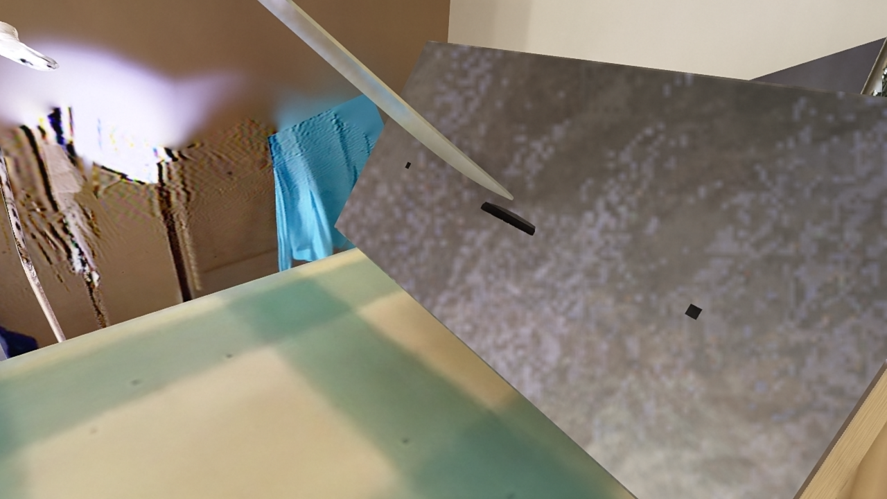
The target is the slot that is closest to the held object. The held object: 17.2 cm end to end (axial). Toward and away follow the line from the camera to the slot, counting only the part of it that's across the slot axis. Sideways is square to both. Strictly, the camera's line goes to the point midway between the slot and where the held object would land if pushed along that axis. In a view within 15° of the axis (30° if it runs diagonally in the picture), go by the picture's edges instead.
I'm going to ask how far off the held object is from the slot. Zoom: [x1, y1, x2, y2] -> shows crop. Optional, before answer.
[240, 30, 620, 410]
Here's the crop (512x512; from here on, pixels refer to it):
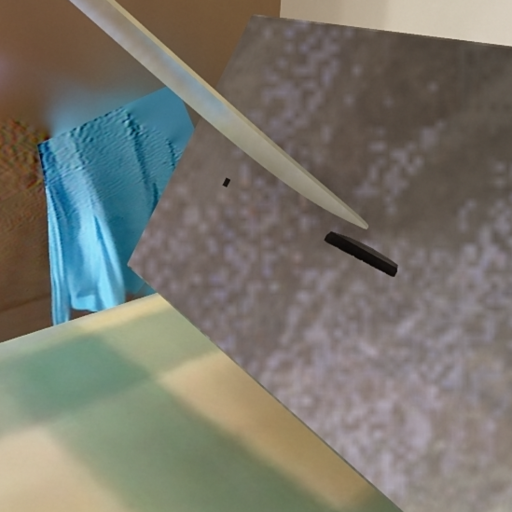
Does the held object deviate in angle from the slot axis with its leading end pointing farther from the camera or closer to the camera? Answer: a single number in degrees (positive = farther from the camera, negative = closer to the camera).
+3
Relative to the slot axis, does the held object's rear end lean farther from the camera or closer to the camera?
Closer
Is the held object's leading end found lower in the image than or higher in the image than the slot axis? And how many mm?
3.3 mm higher
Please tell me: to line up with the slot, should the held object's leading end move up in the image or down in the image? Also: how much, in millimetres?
3.3 mm down
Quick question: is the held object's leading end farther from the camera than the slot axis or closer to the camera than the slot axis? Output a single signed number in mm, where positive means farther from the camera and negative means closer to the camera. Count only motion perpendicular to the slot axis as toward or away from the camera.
+1.7
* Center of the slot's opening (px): [360, 251]
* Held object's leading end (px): [352, 221]
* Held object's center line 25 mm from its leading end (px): [247, 142]
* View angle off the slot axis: 42°
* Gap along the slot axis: 3.1 mm
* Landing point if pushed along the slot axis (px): [364, 228]
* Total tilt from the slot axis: 5°
